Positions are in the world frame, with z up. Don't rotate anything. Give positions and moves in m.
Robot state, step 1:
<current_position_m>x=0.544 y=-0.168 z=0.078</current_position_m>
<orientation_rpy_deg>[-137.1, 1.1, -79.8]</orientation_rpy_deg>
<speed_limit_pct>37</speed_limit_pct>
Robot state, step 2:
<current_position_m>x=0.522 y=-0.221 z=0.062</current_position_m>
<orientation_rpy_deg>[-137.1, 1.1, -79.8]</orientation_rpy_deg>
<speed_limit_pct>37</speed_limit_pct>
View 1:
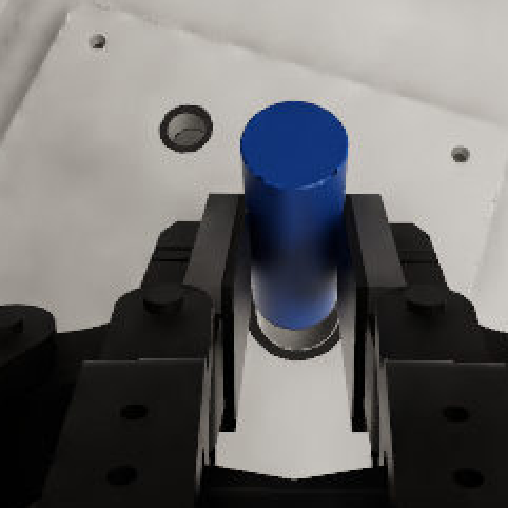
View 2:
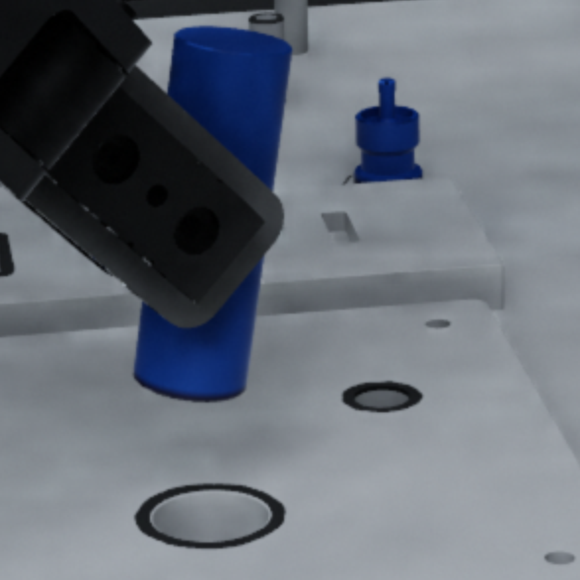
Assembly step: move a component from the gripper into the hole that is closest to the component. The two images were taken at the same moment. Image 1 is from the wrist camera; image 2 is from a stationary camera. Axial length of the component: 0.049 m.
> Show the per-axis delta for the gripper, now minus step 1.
x=-0.022 y=-0.053 z=-0.016

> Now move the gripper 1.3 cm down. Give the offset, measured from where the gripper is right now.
x=0.000 y=0.000 z=-0.013
